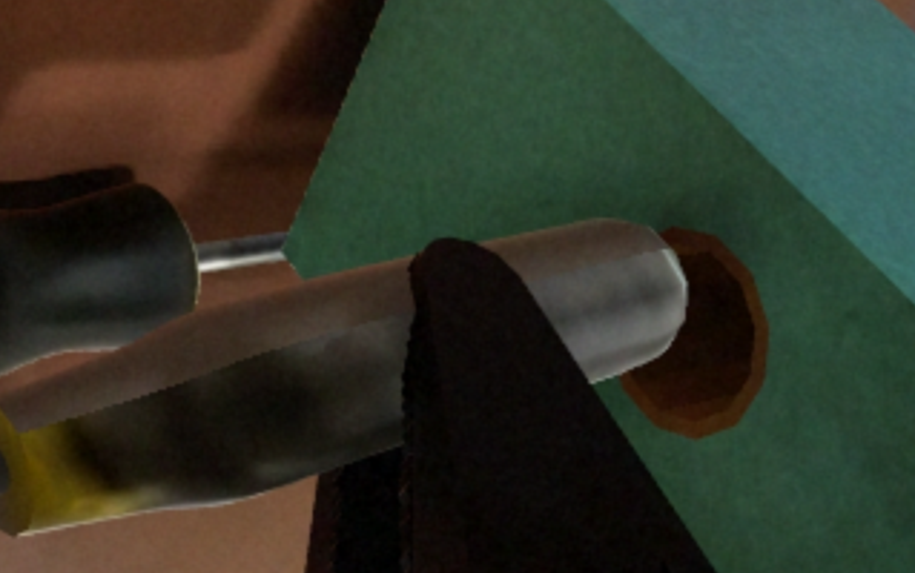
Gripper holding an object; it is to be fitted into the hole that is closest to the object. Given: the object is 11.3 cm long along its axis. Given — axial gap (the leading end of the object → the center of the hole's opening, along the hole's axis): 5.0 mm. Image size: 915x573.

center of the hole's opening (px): (684, 333)
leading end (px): (644, 286)
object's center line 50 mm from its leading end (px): (92, 430)
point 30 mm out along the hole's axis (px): (406, 383)
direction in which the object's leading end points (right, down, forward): [0.62, -0.19, 0.76]
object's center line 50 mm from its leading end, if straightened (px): (67, 367)
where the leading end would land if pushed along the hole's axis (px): (683, 281)

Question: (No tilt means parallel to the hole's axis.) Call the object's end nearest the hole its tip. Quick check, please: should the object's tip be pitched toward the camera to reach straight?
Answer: Yes

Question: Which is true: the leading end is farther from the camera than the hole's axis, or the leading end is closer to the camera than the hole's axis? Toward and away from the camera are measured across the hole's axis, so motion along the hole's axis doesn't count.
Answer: closer

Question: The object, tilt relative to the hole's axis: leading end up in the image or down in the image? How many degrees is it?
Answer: up, 4 degrees

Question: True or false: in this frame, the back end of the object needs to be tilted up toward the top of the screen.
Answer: True
